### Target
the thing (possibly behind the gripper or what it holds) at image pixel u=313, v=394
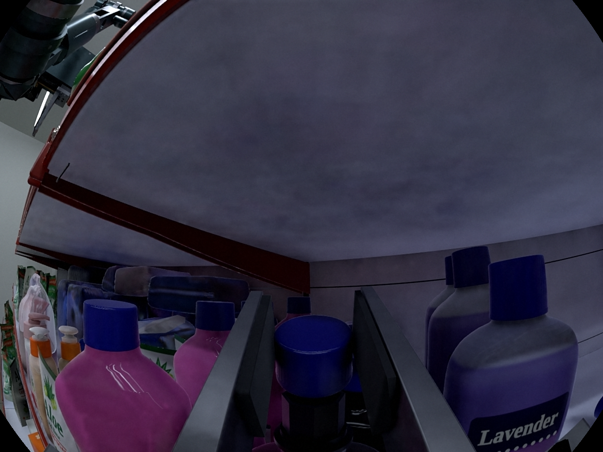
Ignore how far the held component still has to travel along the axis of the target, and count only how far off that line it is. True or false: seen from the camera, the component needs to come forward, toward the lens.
True

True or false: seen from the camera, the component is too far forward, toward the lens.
False

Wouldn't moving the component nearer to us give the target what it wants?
Yes

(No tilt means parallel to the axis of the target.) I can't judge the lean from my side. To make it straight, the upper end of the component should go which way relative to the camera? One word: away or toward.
away

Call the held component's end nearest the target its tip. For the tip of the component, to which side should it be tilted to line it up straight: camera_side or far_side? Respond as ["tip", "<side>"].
["tip", "camera_side"]

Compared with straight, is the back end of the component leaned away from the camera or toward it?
Toward the camera
